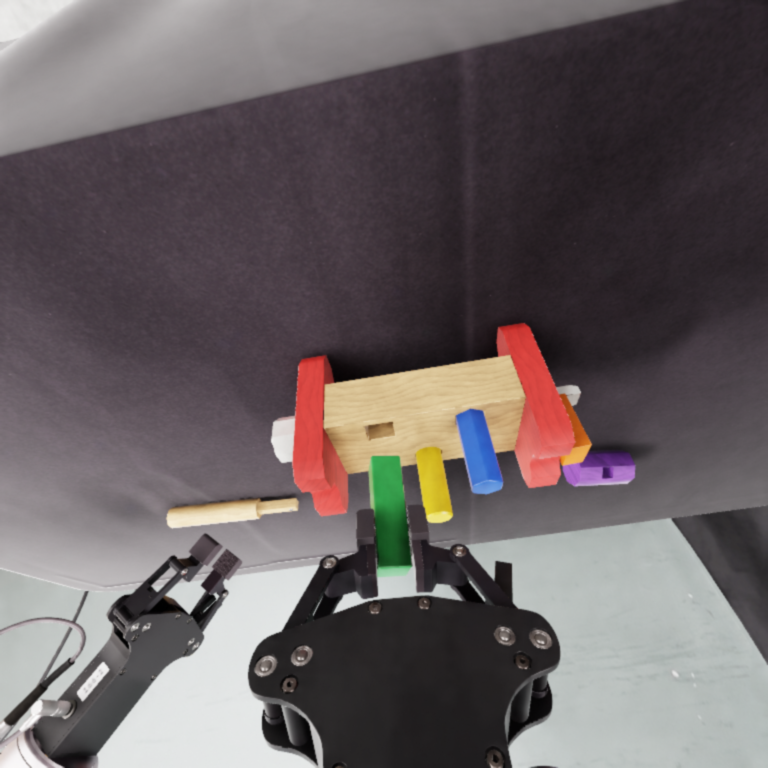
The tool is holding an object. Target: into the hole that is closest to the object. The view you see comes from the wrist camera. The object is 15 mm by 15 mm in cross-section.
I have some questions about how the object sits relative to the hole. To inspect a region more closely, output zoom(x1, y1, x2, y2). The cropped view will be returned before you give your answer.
zoom(260, 400, 450, 590)
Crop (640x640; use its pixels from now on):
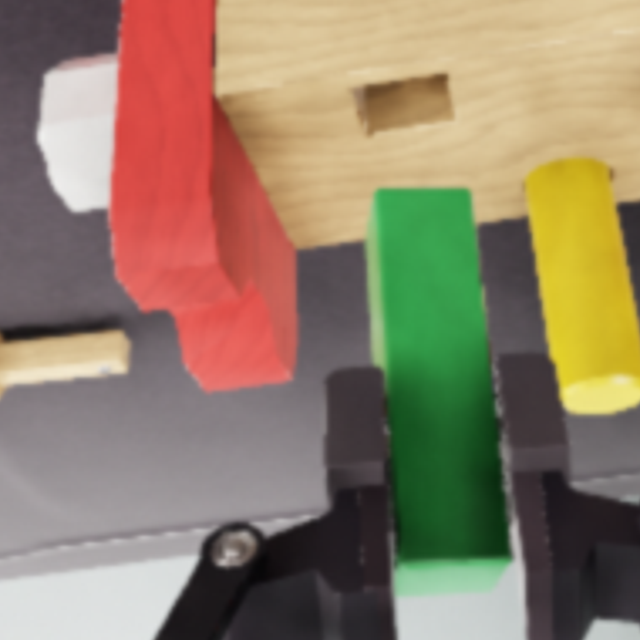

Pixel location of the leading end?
(417, 208)

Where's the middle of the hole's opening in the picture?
(404, 106)

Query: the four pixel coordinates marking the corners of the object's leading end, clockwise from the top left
(373, 184), (472, 183), (457, 230), (364, 231)

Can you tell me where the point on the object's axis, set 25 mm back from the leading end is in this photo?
(431, 364)

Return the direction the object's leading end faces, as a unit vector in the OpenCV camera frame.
[-0.08, -0.77, 0.63]

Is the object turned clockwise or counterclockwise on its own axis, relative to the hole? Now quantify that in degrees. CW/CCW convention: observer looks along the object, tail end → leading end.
16.0° clockwise

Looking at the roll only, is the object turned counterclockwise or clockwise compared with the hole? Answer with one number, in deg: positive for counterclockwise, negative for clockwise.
-16.0

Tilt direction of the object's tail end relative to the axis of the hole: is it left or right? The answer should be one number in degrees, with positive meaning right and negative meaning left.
0.0

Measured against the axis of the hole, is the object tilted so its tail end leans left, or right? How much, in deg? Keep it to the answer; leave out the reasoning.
0.0°

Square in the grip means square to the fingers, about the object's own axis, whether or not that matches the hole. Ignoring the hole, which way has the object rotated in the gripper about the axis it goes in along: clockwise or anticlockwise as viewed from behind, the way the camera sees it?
clockwise

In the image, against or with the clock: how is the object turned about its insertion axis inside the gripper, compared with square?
with the clock

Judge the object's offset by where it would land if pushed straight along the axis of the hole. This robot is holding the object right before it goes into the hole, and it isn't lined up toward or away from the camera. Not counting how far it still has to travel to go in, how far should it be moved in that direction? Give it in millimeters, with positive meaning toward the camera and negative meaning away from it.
-2 mm

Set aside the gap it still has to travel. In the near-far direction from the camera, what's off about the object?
It's too near the camera.

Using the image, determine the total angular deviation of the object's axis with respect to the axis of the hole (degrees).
0.7
